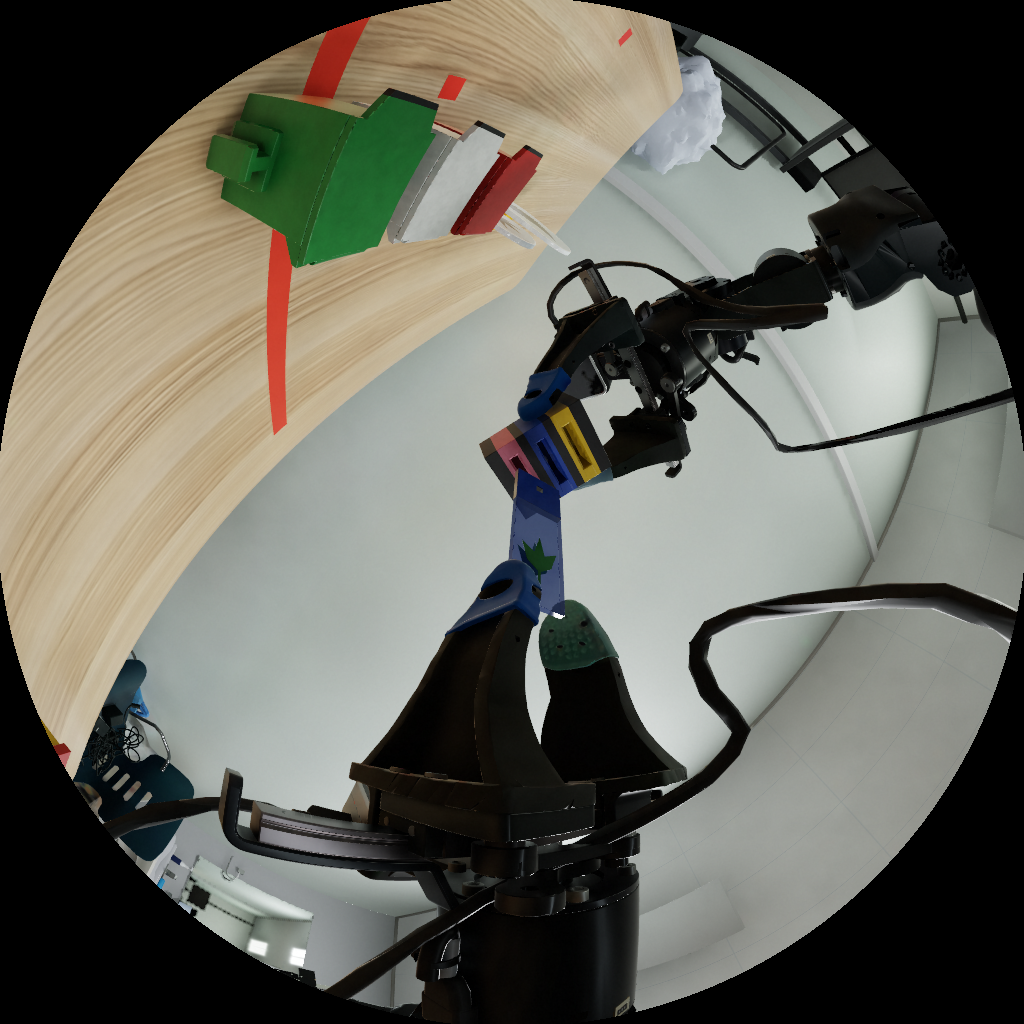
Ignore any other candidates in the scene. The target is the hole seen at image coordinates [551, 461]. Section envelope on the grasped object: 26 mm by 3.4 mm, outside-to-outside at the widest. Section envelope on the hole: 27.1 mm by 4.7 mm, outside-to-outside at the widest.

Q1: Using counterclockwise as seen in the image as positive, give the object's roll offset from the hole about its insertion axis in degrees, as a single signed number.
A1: 28
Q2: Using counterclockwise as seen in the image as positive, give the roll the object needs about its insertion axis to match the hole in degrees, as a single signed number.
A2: -28
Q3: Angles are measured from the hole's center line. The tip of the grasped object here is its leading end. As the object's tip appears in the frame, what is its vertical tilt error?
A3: Tip tilted up
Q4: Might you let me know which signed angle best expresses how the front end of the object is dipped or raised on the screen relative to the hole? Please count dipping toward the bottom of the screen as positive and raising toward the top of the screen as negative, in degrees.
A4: -16°
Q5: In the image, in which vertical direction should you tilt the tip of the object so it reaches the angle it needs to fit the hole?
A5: Down
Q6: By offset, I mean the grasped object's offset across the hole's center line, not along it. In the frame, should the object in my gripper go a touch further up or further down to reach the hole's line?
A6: up
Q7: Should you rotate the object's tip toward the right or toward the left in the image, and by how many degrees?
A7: Toward the left, 14°
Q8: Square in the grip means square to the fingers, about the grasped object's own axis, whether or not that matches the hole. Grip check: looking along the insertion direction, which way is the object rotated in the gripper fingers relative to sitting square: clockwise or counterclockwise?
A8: Counterclockwise
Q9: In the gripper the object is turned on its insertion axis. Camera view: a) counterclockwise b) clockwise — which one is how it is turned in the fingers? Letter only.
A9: a
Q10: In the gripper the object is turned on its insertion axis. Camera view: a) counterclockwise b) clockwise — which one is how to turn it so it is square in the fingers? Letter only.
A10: b
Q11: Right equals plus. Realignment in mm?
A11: 9 mm
